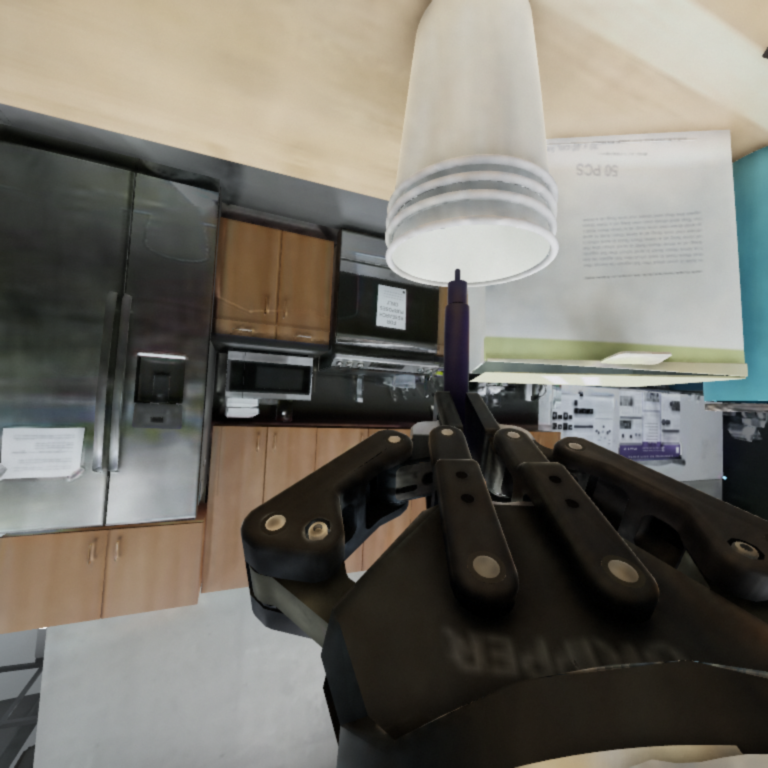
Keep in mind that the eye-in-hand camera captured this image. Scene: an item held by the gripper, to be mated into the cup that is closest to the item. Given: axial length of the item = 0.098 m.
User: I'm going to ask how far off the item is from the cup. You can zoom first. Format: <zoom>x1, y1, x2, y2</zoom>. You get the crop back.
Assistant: <zoom>330, 120, 610, 400</zoom>
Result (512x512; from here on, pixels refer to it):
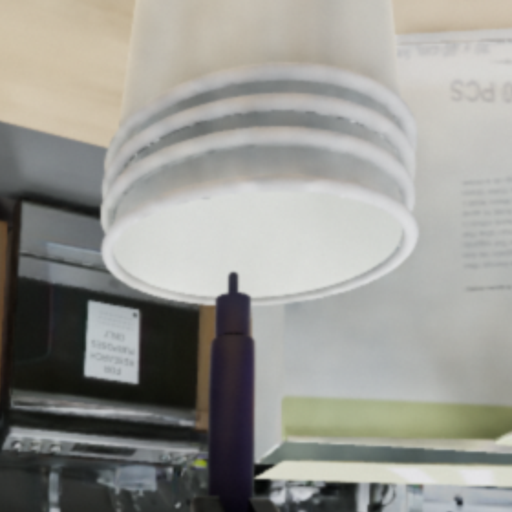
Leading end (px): [233, 271]
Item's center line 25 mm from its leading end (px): [232, 364]
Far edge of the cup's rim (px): [248, 304]
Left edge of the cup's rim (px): [113, 266]
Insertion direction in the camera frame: [0.03, -1.00, 0.05]
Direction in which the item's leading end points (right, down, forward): [0.03, -0.99, 0.10]
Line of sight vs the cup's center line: 68°
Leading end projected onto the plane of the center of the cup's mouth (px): [233, 259]
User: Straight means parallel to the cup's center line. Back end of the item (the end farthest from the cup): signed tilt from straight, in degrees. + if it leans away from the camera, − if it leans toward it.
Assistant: -3°
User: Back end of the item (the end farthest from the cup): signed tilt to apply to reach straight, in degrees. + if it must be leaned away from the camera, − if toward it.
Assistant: 3°
